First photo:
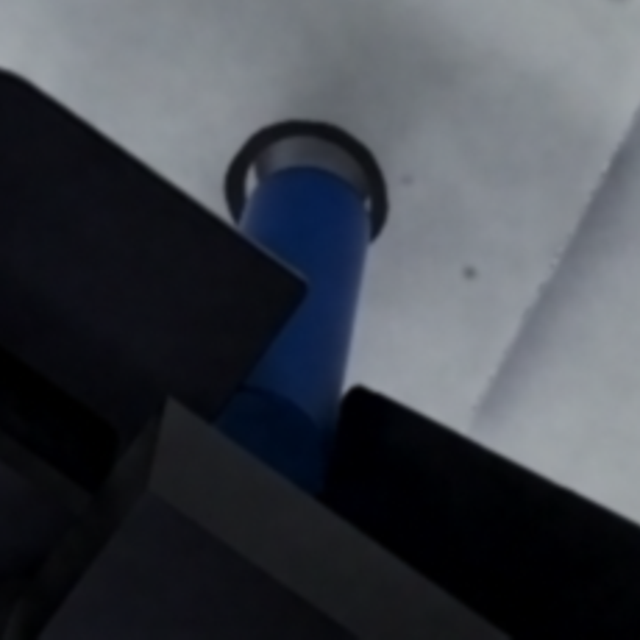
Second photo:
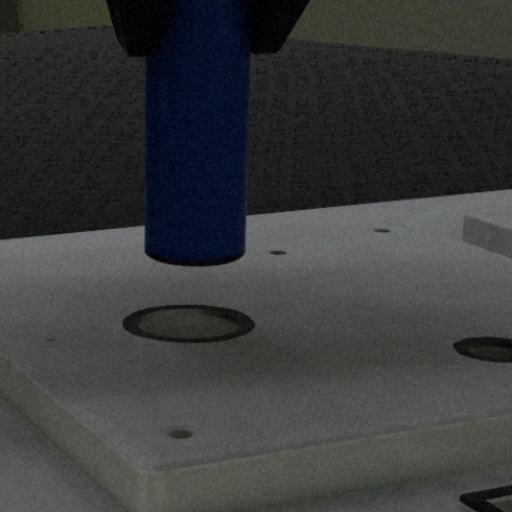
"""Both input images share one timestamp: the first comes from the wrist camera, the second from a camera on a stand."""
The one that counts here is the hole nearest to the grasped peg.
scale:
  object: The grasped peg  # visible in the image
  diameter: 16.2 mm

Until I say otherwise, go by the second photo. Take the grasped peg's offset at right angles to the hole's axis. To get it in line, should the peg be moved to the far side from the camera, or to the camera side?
To the far side from the camera, 3.0 mm.
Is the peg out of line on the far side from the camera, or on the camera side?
On the camera side, 3.0 mm.
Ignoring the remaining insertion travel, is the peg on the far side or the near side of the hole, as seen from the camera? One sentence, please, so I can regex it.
It is on the near side.
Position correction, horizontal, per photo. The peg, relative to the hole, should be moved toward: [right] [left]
Left
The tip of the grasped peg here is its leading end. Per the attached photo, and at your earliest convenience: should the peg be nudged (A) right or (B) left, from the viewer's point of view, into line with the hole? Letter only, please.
B
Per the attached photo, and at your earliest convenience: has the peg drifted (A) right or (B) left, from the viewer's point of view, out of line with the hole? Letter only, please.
A
